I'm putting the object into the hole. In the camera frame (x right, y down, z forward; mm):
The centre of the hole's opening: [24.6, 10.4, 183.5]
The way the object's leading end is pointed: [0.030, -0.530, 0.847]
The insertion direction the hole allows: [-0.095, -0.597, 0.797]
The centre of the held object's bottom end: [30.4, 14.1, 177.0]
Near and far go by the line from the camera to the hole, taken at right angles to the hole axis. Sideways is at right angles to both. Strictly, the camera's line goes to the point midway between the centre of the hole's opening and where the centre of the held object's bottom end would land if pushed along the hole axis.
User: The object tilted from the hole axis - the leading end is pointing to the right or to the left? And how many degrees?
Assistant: right, 5°

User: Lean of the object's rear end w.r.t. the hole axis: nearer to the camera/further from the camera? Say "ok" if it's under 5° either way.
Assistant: nearer

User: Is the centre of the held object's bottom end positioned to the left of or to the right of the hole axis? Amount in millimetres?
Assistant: right, 5.1 mm
